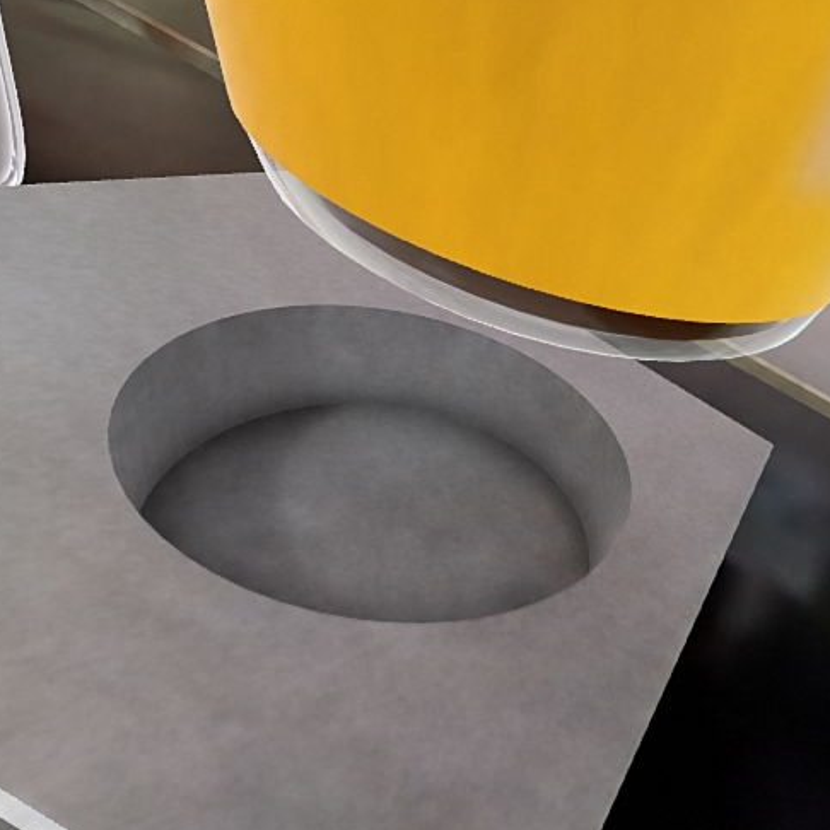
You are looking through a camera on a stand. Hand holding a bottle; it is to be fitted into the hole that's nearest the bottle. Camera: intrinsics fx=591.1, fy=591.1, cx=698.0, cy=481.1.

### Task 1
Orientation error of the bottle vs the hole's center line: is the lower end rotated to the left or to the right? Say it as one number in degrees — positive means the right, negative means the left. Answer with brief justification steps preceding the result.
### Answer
Lower end at [577, 215]
10 mm back along its center line: [599, 104]
If it were straight, that would be at [612, 108]
The difference has a component of 14.8 px to the left
At about 12.09 px/mm, that's 14.8 / 12.09 = 1.2 mm
Its rear end leans asin(1.2 / 10) = 7° that way, so its lower end points to the right
Final answer: +7
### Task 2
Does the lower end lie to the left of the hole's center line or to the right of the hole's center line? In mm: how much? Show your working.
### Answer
Lower end at [577, 215], hole at [422, 431]
Gap along the axis ≈ 31.9 mm
Pushed straight in, it lands at [500, 453]
Its miss has a component of 81.0 px to the right
Scale that way ≈ 8.54 px/mm
Offset = 81.0 / 8.54 = 9.5 mm
Final answer: 9.5 mm right
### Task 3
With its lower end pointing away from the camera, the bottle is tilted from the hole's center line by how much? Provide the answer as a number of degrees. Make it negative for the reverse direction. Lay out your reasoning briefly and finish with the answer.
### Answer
If it were straight, the bottle would be seen about 73° from end-on
It's seen about 68° from end-on
Its rear end leans 73 - 68 = 5° nearer to the camera, so its lower end points further from the camera
Final answer: +5
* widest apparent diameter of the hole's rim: 528 px
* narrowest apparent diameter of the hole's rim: 309 px
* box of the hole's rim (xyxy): [109, 304, 630, 622]
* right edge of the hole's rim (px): [631, 485]
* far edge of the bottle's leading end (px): [585, 136]
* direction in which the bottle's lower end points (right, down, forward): [-0.32, 0.68, 0.66]
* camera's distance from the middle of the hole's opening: 8.1 cm
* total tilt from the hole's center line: 8°
